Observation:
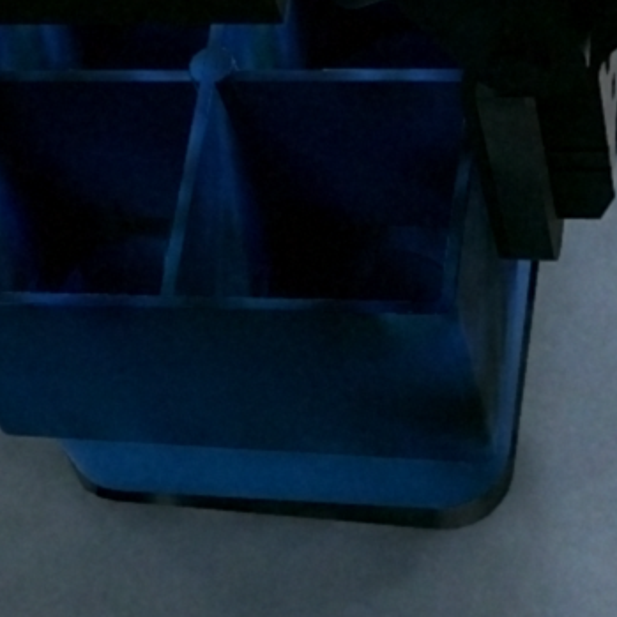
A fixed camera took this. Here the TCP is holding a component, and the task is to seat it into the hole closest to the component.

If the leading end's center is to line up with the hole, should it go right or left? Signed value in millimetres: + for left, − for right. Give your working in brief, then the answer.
Leading end at (307,292), hole at (309,309)
Gap along the axis ≈ 3.9 mm
Pushed straight in, it lands at (310,307)
Its miss has a component of 1.7 px right
Scale that way ≈ 7.34 px/mm
Offset = 1.7 / 7.34 = 0.2 mm
Final answer: +0.2
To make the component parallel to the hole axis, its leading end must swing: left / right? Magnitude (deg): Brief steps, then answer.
Leading end at (307,292)
50 mm back along its center line: (222,89)
If it were straight, that would be at (250,76)
The difference has a component of 30.7 px left
At about 8.72 px/mm, that's 30.7 / 8.72 = 3.5 mm
Its top leans asin(3.5 / 50) = 4° that way, so its leading end points right
Final answer: 4° left
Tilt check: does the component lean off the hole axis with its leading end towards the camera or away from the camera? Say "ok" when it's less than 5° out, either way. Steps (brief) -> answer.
If it were straight, the component would be seen about 31° from end-on
It's seen about 30° from end-on
Its top leans 31 - 30 = 1° towards the camera, so its leading end points away from the camera
Final answer: ok
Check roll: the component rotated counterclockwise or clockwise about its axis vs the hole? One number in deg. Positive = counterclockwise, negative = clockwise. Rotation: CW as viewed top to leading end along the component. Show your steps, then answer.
Across its leading end, its midline runs from (98,286) to (526,299)
Matched to the hole, that would run from (99,285) to (526,300)
So it's rolled about 0°
Final answer: 0
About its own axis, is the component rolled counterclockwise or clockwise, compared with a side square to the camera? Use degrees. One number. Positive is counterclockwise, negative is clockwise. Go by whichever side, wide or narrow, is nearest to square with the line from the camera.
-28
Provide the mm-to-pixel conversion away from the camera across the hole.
6.3
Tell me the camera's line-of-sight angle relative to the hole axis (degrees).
30
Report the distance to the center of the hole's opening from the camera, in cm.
29.9 cm
